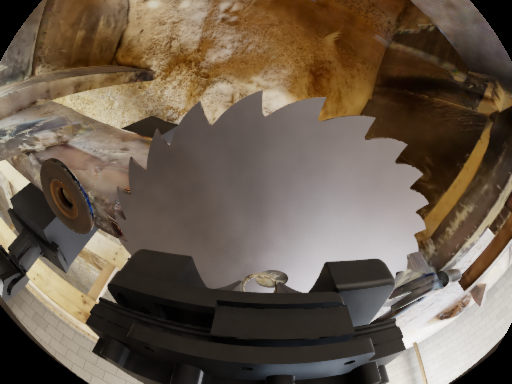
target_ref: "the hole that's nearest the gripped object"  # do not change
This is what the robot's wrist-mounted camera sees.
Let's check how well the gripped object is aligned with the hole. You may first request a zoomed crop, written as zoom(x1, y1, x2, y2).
zoom(210, 220, 310, 320)
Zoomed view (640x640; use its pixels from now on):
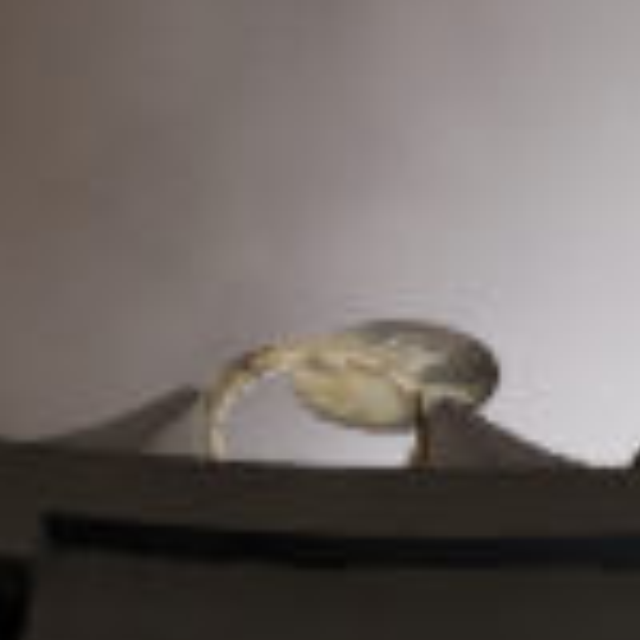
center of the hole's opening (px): (394, 380)
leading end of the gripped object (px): (317, 429)
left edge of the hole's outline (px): (287, 379)
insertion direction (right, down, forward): [0.05, -0.52, 0.85]
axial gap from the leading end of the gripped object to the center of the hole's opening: 16.0 mm
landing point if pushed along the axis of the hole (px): (322, 332)
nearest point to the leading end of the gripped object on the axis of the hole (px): (394, 475)

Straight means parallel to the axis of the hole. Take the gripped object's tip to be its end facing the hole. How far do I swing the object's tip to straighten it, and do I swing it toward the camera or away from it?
19°, toward the camera

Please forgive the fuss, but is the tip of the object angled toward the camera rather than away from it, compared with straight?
No

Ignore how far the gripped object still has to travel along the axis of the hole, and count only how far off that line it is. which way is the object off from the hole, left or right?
left

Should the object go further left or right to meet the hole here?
right

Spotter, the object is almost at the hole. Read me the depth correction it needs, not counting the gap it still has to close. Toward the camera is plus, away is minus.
-12.2 mm
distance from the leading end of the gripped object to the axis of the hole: 15.9 mm
